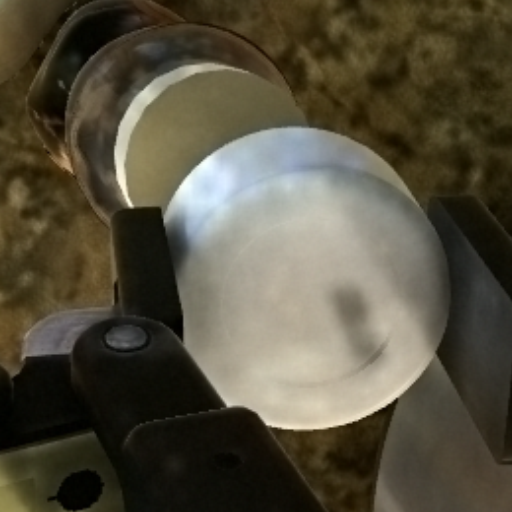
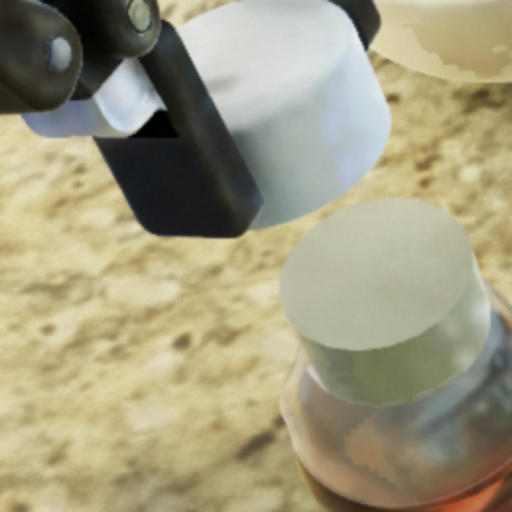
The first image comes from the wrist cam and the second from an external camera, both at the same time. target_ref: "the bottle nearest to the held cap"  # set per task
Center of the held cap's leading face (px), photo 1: [289, 256]
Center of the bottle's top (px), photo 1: [221, 167]
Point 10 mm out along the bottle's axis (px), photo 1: [232, 176]
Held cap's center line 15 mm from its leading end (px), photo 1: [306, 292]
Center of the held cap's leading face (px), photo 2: [273, 151]
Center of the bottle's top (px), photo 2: [374, 271]
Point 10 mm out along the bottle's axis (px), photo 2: [361, 234]
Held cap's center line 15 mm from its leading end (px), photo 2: [245, 81]
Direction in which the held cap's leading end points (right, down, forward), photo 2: [0.32, 0.73, 0.60]
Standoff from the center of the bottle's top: 33.0 mm
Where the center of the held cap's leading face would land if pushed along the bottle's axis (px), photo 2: [322, 278]
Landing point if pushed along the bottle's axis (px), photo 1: [242, 214]

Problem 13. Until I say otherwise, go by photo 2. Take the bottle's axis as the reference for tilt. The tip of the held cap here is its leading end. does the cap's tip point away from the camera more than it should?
no

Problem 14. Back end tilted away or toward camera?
away

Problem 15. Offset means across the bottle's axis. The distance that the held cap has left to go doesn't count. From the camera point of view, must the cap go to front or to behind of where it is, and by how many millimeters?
To front, 2.7 mm

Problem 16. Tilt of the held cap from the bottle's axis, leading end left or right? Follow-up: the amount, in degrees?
Right, 1°

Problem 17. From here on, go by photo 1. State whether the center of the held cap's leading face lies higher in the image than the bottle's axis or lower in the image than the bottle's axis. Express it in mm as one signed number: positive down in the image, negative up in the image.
8.7

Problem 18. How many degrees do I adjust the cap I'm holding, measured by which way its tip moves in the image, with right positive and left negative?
-6°
